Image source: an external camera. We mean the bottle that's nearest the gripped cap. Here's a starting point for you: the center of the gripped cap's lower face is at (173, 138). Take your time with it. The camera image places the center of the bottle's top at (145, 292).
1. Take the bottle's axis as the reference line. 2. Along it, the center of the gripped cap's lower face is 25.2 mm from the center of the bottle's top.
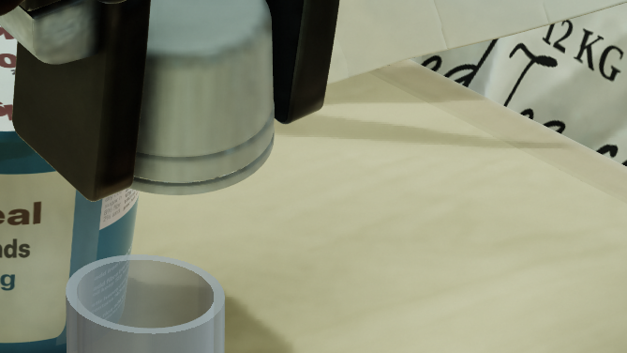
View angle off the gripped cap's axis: 56 deg
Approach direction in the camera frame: [-0.08, 0.87, 0.49]
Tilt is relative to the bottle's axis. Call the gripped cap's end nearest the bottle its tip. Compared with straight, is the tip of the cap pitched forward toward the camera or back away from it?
The tip is pitched back away from the camera.
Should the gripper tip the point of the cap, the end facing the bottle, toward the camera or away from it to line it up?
Toward the camera
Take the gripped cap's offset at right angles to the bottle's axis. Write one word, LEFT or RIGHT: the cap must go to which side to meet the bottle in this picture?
LEFT
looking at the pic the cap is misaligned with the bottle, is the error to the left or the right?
to the right
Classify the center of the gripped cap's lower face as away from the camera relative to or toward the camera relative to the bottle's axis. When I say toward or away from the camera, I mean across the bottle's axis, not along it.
Away
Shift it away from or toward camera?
Toward
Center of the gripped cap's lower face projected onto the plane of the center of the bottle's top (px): (166, 280)
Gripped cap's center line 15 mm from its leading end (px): (176, 55)
